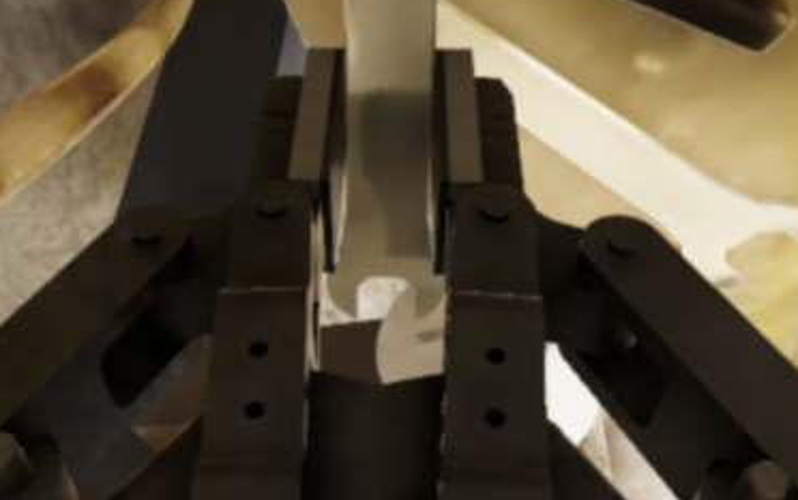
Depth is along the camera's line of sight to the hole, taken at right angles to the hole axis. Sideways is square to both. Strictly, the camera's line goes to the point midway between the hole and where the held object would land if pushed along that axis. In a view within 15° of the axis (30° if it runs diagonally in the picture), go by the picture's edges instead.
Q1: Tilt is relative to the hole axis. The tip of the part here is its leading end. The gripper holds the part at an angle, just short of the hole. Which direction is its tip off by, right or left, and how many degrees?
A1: Left, 25 degrees
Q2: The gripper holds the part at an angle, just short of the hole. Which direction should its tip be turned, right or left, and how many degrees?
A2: Right, 25 degrees
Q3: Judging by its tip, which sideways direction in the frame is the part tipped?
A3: Left
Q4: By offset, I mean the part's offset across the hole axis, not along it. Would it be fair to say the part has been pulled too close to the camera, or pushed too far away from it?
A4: pulled
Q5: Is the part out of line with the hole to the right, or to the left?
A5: left
